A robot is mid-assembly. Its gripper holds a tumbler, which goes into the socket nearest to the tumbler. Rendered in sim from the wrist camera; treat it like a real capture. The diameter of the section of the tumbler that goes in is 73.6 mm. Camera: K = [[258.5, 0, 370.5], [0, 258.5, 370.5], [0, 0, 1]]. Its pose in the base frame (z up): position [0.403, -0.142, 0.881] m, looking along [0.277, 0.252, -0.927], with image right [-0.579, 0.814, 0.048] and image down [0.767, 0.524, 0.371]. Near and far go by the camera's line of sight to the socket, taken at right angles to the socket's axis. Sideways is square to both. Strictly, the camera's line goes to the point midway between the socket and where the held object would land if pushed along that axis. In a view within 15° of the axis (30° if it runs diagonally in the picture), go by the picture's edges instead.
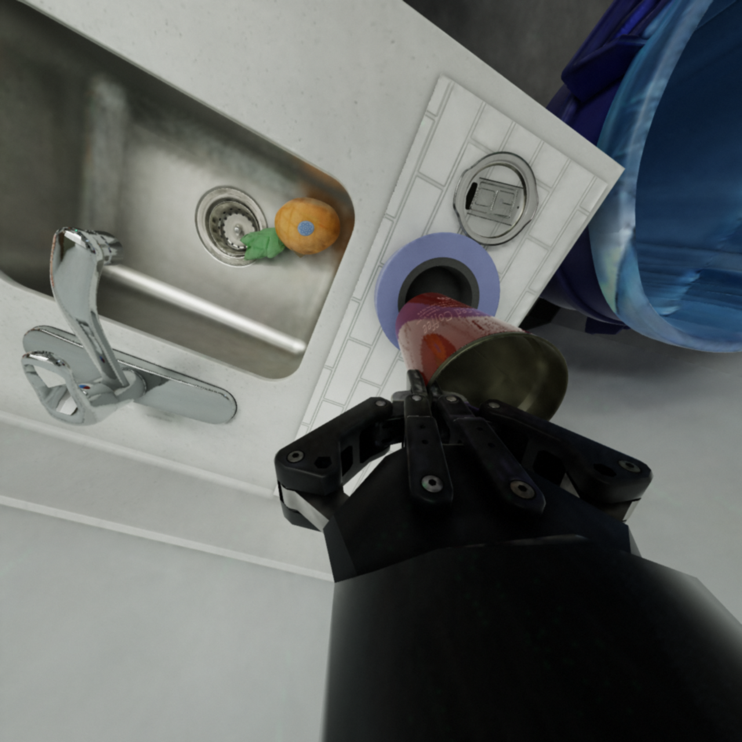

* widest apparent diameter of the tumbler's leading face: 67 px
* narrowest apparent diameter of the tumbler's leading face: 58 px
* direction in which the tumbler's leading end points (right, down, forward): [-0.10, -0.48, 0.87]
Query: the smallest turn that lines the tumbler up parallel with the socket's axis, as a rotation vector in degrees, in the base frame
[6, -4, 0]
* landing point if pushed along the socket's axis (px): (423, 322)
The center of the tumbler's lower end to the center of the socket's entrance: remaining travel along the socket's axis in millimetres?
Hard to tell from this far: roughly 2 to 34 mm. A closer look would settle it.
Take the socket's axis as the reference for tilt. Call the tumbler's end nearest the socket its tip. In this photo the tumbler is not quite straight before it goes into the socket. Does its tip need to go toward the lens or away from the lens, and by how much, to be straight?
Away from the lens, 6°
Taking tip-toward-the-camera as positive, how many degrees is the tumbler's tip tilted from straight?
6 degrees
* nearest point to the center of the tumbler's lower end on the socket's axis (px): (443, 304)
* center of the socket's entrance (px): (438, 302)
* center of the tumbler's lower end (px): (426, 325)
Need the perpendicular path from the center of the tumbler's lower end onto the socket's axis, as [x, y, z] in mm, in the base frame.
[-26.9, -0.1, 0.0]
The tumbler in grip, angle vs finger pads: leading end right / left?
left
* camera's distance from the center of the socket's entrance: 30.4 cm
